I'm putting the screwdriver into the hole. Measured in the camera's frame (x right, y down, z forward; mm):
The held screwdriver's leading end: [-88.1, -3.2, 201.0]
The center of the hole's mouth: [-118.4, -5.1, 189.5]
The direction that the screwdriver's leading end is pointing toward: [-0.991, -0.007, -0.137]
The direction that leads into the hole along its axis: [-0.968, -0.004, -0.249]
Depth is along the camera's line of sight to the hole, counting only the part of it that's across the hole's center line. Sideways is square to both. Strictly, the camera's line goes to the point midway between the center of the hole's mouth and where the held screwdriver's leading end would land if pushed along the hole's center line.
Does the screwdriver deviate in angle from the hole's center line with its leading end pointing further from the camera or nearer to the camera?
Further

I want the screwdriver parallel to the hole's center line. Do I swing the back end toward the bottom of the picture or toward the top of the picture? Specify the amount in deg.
0°

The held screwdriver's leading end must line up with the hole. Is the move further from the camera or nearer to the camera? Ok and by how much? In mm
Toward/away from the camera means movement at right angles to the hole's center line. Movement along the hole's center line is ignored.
3.6 mm nearer

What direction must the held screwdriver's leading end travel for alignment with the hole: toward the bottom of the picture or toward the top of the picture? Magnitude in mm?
1.8 mm up
